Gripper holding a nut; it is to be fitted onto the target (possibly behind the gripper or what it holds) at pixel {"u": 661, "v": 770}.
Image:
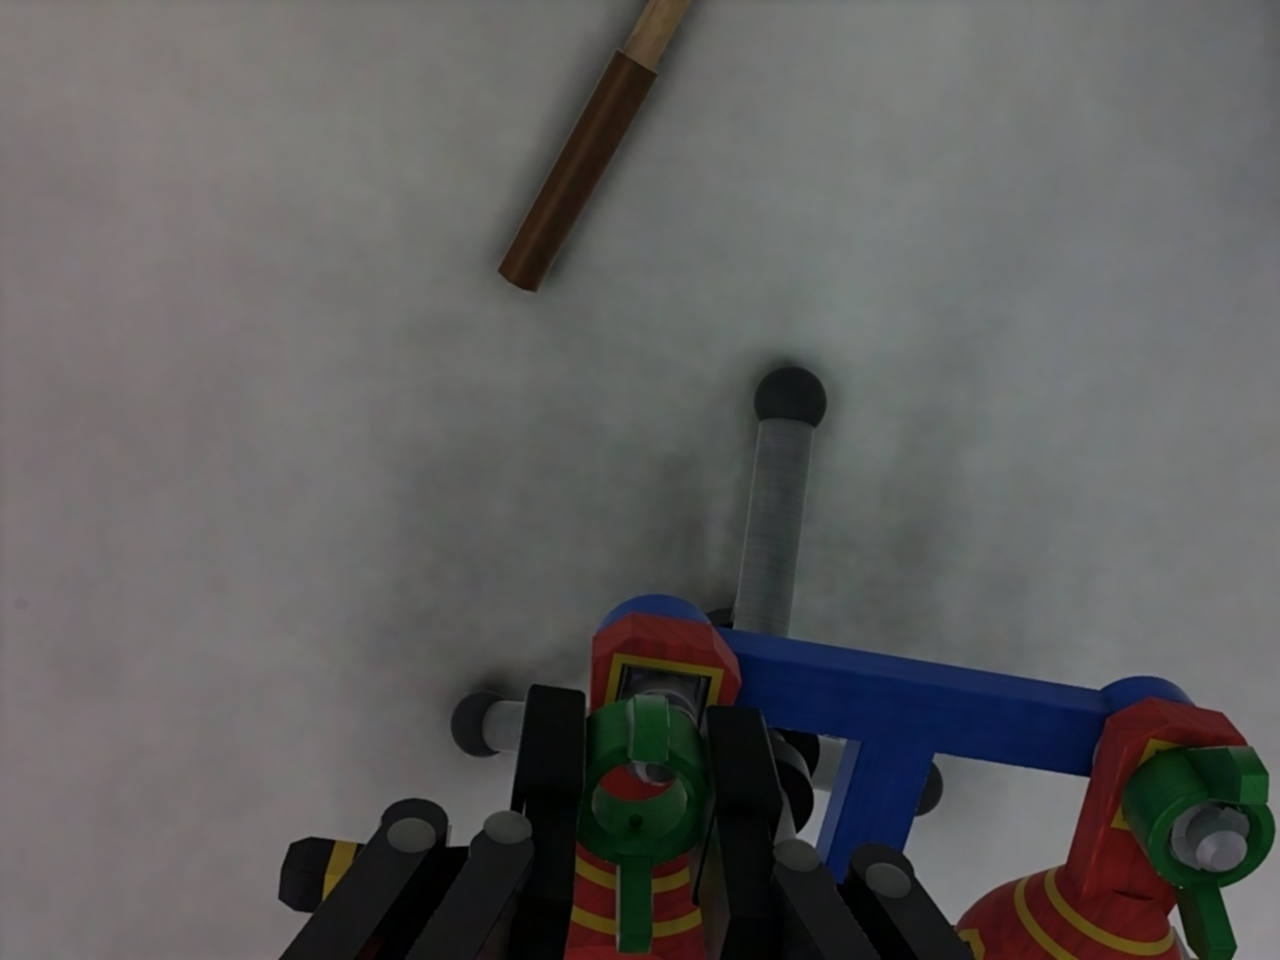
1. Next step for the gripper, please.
Tilt the nut's rear end 2° away from the camera, pivoting on its leading end. Move the nut 3 mm right and 5 mm away from the camera. Then push it straight on.
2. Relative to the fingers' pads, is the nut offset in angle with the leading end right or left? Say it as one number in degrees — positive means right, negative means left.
0
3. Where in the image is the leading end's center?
[636, 756]
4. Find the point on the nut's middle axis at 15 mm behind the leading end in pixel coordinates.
[641, 829]
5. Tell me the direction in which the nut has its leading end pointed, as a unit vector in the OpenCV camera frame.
[-0.04, -0.36, 0.93]
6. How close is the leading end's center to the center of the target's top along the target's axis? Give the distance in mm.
3 mm
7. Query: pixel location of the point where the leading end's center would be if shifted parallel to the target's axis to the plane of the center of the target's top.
[635, 741]
